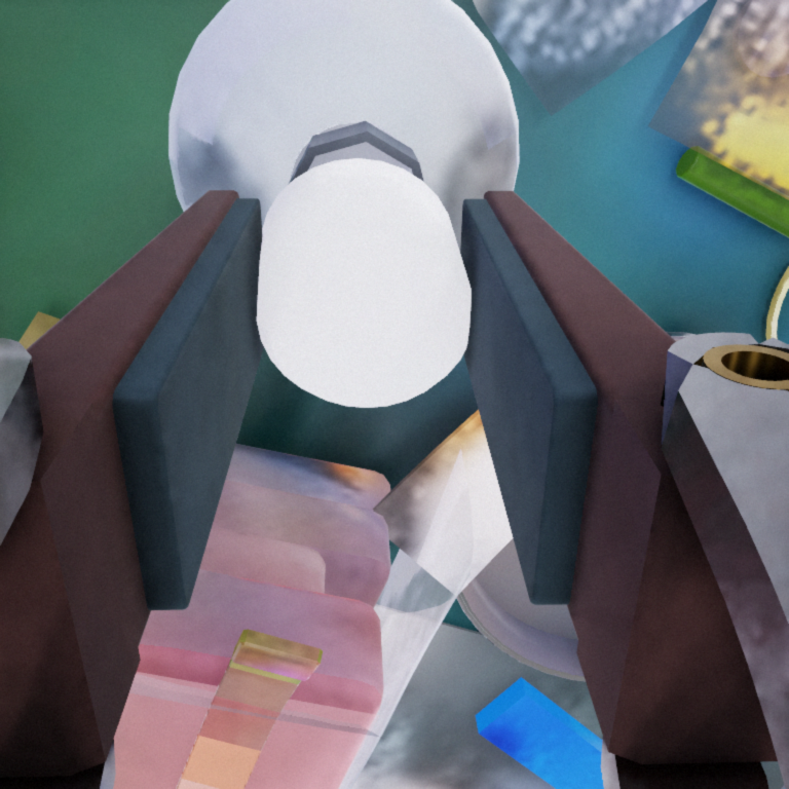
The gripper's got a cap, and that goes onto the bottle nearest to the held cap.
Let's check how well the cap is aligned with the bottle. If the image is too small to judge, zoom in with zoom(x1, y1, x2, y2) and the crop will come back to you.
zoom(220, 30, 540, 350)
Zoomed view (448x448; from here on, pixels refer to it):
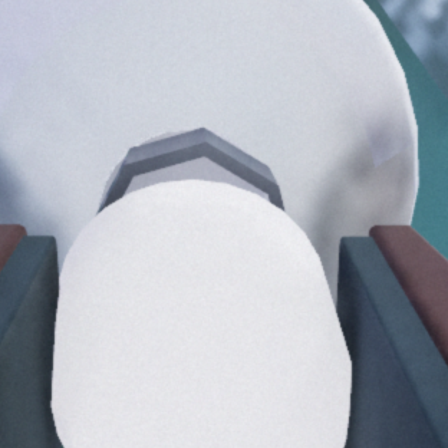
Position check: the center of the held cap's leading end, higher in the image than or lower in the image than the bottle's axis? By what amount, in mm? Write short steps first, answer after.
Leading end at (193, 311), bottle at (192, 253)
Gap along the axis ≈ 11.0 mm
Pushed straight on, it lands at (192, 286)
Its miss has a component of 33.0 px down in the image
Scale that way ≈ 8.96 px/mm
Offset = 33.0 / 8.96 = 3.7 mm
So: lower, 3.7 mm
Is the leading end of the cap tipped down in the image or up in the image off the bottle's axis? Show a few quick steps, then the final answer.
Leading end at (193, 311)
10 mm back along its center line: (194, 361)
If it were straight, that would be at (195, 339)
The difference has a component of 23.1 px down in the image
At about 10.15 px/mm, that's 23.1 / 10.15 = 2.3 mm
Its tail end leans asin(2.3 / 10) = 13° that way, so its leading end points up in the image
So: up
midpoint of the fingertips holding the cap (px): (199, 334)
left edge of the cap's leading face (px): (56, 313)
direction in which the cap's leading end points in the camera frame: [-0.04, -0.62, 0.79]
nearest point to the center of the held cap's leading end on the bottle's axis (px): (193, 276)
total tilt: 13°
